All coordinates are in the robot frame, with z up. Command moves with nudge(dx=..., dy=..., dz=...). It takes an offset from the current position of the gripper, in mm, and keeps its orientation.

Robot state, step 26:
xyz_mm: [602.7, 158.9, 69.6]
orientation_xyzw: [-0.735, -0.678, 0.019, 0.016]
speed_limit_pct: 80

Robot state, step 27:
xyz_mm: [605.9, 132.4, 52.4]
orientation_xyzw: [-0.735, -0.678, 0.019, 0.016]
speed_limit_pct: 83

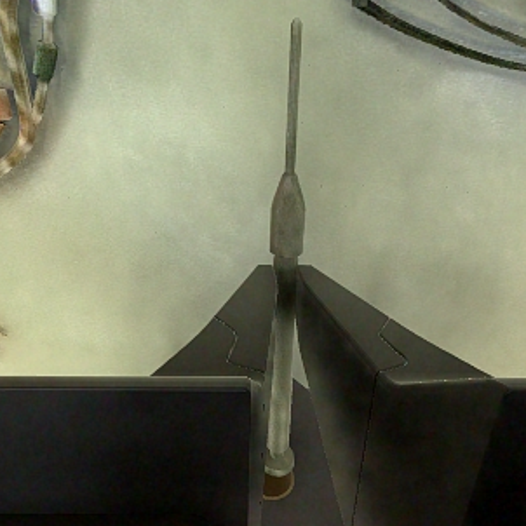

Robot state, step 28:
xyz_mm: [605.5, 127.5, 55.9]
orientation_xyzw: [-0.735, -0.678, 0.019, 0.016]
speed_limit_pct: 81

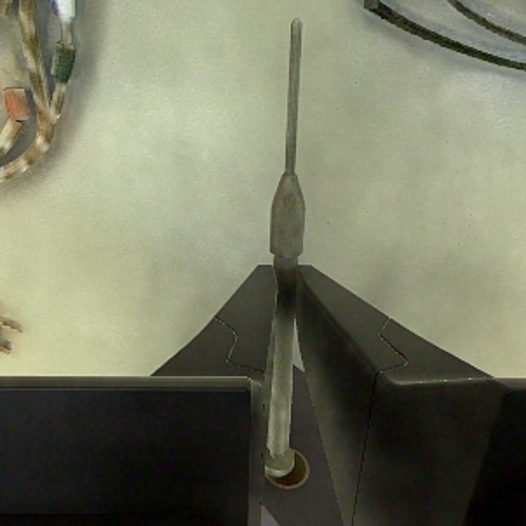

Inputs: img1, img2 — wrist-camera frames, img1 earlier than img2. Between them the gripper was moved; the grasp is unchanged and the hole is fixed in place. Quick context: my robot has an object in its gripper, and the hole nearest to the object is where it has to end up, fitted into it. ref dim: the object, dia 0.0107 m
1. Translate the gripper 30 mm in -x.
nudge(dx=-30.0, dy=0.0, dz=0.0)
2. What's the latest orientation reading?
[-0.735, -0.678, 0.019, 0.016]
